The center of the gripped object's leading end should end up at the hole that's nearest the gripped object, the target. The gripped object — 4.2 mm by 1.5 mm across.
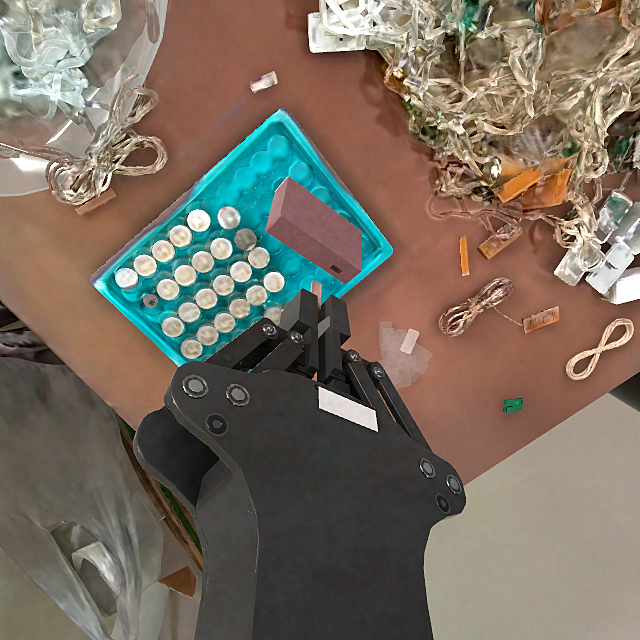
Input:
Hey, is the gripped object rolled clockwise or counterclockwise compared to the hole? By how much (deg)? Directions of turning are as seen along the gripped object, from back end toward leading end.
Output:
Can't tell exactly from this view: somewhere between 9° counterclockwise and 40° counterclockwise. I'd look again from closer, or from another side.
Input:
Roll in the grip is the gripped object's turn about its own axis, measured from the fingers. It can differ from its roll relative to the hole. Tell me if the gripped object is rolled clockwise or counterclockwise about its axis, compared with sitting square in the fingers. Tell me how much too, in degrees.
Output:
Can't tell exactly from this view: somewhere between 13° clockwise and 17° counterclockwise. I'd look again from closer, or from another side.
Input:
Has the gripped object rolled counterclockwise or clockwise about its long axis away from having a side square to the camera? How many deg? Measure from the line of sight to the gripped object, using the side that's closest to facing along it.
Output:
Hard to tell from this view: somewhere between 37° clockwise and 7° clockwise. I'd look again from closer, or from another side.
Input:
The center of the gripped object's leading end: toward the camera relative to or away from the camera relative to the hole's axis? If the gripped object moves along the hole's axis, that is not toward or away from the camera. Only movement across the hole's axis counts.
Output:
Away
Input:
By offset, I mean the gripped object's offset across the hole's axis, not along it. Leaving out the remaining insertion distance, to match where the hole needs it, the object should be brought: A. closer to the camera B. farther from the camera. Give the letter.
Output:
A
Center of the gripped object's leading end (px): [316, 283]
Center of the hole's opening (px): [336, 269]
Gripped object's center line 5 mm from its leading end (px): [316, 291]
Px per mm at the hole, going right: 2.5
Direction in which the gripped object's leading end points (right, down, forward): [0.04, -0.72, 0.70]
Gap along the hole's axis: 3.8 mm
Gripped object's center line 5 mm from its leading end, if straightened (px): [315, 291]
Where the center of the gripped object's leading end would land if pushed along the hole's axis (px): [317, 276]
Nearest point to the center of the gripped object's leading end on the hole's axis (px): [335, 275]
